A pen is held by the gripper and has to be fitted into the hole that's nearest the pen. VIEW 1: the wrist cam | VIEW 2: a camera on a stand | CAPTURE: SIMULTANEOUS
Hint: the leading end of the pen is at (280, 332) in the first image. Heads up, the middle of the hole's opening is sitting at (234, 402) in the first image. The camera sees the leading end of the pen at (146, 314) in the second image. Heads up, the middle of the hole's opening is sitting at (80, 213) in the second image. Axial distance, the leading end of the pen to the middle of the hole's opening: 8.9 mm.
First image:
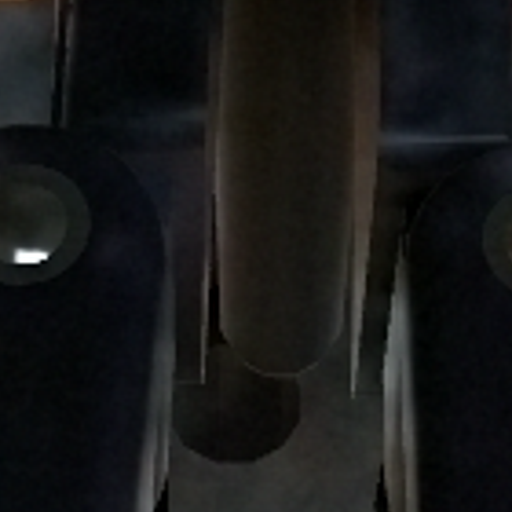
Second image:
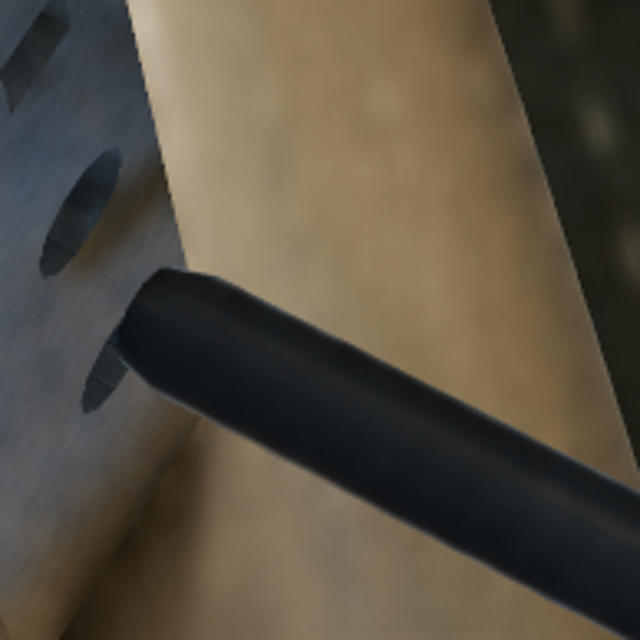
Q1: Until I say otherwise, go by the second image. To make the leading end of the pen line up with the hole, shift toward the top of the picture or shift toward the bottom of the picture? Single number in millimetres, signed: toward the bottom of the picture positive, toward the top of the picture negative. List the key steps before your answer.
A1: Leading end at (146, 314), hole at (80, 213)
Gap along the axis ≈ 8.9 mm
Pushed straight in, it lands at (57, 262)
Its miss has a component of 54.8 px toward the bottom of the picture
Scale that way ≈ 11.84 px/mm
Offset = 54.8 / 11.84 = 4.6 mm
So: -4.6
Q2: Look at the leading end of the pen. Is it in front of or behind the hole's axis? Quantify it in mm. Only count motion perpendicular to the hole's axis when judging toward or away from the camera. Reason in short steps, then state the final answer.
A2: The second image: leading end at (146, 314), hole at (80, 213)
The first image: leading end at (280, 332), hole at (234, 402)
Let g be the gap along the axis, d the offset away from the second image's camera, and s the offset downward in the second image
s ≈ 4.6 mm
In the second image it looks 9.0 mm out along the axis: 0.96 g + 0.27 d = 9.0
In the first image it looks 6.3 mm out along the axis: 0.46 g + 0.86 d + 0.21 s = 6.3
Solving: g = 9.0 mm, d = 1.4 mm
So: 1.4 mm behind
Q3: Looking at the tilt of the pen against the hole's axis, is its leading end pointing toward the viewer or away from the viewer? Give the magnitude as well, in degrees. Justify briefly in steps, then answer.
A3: If it were straight, the pen would be seen about 76° from end-on
It's seen about 69° from end-on
Its back end leans 76 - 69 = 7° toward the viewer, so its leading end points away from the viewer
So: 7 degrees away
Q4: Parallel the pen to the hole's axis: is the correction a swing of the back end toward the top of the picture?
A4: no
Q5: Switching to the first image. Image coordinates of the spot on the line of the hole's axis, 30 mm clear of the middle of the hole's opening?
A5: (235, 231)
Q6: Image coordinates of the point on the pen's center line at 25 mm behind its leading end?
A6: (284, 215)
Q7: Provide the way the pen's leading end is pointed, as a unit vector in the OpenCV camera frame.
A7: [-0.04, 0.51, 0.86]
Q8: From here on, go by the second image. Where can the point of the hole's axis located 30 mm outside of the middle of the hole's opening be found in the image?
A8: (387, 387)
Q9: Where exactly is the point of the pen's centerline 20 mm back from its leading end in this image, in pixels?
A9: (349, 419)
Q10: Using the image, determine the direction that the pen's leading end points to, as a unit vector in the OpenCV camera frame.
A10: [-0.80, -0.40, 0.45]
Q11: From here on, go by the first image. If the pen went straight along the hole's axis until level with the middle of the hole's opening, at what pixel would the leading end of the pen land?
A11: (278, 379)
